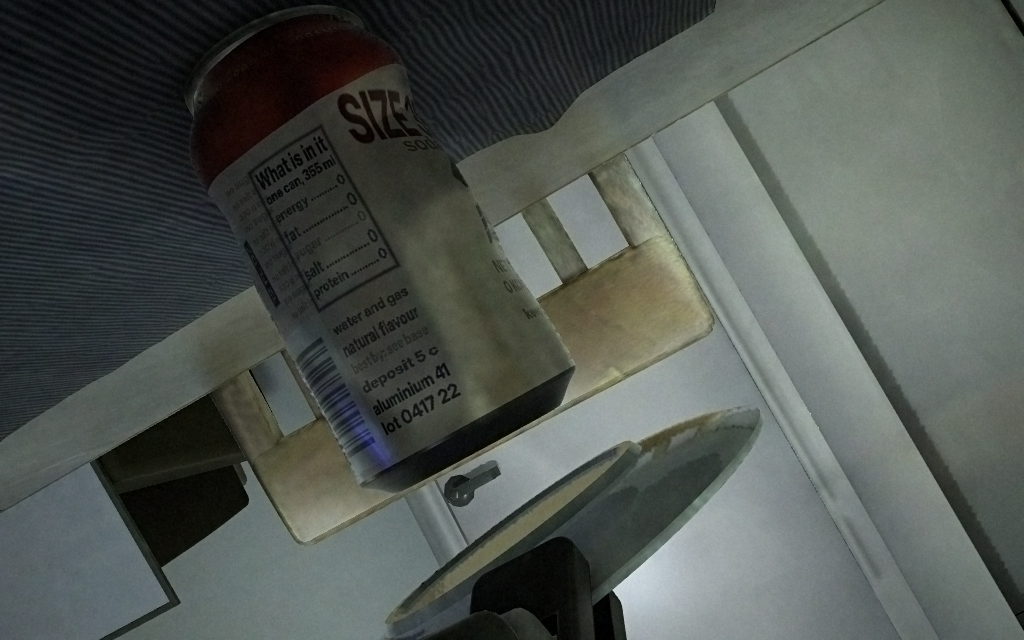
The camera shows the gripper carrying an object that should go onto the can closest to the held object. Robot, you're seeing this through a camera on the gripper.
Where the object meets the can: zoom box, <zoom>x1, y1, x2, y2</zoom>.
<zoom>320, 130, 830, 640</zoom>
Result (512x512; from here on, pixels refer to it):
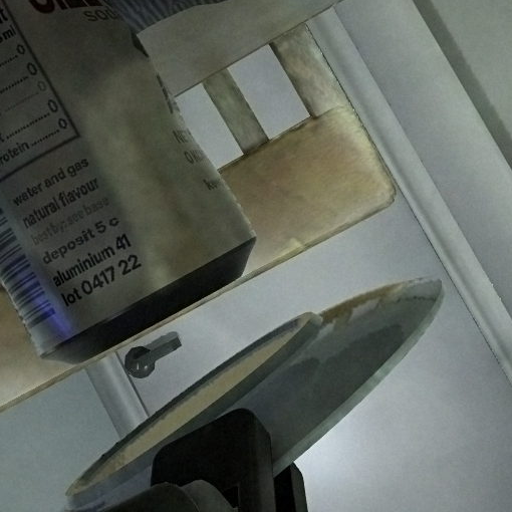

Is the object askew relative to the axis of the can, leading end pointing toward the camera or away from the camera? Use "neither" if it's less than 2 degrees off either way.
neither

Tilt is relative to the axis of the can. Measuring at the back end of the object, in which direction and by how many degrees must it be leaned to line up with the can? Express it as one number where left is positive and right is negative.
+7°

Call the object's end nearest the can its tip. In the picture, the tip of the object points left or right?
left
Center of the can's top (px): (155, 322)
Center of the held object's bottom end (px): (190, 399)
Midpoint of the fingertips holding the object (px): (226, 462)
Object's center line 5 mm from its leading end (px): (201, 415)
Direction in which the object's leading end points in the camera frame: [-0.58, -0.81, 0.11]
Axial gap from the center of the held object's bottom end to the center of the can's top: 21.7 mm
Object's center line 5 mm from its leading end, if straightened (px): (199, 416)
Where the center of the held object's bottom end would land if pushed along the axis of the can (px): (151, 324)
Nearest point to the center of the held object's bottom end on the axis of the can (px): (193, 395)
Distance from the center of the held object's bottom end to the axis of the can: 6.1 mm
